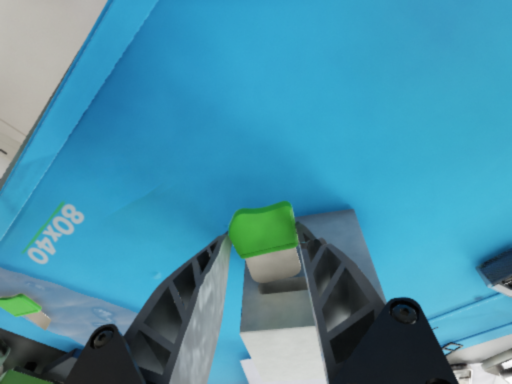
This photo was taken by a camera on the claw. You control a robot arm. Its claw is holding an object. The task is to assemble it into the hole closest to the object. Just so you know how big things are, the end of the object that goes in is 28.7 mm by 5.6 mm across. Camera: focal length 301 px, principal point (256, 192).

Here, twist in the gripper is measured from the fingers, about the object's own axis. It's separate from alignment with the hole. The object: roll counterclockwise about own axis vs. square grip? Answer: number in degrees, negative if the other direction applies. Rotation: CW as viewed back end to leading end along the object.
6
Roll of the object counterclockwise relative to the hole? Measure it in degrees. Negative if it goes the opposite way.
6
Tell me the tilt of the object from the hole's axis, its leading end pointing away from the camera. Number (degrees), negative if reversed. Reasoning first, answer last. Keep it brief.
If it were straight, the object would be seen about 37° from end-on
It's seen about 38° from end-on
Its back end leans 38 - 37 = 1° away from the camera, so its leading end points towards the camera
Answer: -1
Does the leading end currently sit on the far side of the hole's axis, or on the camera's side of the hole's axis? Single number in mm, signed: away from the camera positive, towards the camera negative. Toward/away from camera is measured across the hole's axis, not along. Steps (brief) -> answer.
Leading end at (278, 279), hole at (288, 284)
Gap along the axis ≈ 0.5 mm
Pushed straight in, it lands at (278, 280)
Its miss has a component of 6.9 px away from the camera
Scale that way ≈ 1.68 px/mm
Offset = 6.9 / 1.68 = 4.1 mm
Answer: 4.1
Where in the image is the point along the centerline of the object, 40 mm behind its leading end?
(259, 222)
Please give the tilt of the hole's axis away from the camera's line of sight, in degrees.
36 degrees
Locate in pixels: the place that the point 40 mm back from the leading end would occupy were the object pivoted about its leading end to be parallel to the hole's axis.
(262, 222)
